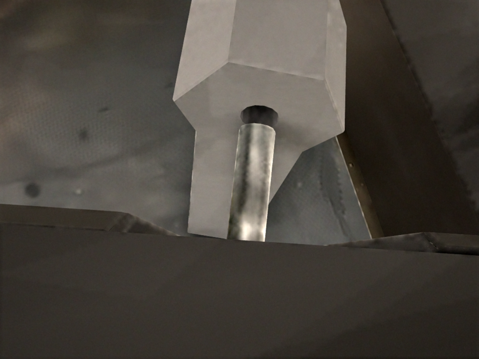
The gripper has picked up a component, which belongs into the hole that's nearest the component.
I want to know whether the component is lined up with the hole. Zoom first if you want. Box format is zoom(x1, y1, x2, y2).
zoom(140, 40, 370, 270)
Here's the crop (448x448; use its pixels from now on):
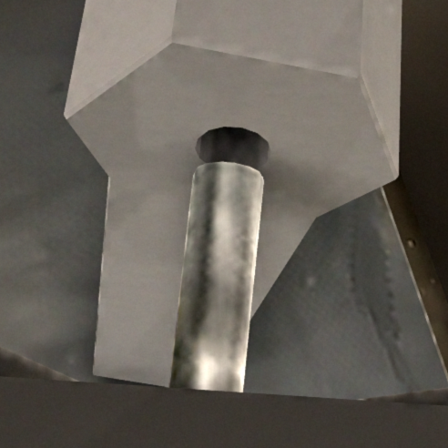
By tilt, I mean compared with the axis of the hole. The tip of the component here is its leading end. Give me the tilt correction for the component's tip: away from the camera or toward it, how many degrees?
Away from the camera, 13.7°
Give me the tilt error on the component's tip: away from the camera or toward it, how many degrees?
Toward the camera, 13.7°
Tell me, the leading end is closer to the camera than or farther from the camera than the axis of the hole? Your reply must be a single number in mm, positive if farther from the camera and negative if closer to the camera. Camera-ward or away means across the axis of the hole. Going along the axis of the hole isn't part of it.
1
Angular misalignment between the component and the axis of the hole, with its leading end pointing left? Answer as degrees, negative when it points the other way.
-0.1
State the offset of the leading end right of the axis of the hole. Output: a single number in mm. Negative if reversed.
0
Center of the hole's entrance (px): (233,150)
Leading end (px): (229,172)
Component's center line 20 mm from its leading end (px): (210,346)
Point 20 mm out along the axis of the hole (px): (216,308)
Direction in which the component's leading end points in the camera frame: [0.11, -0.96, 0.25]
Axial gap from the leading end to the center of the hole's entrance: 2 mm
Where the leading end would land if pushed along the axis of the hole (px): (230,153)
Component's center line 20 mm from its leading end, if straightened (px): (212,332)
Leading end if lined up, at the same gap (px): (231,168)
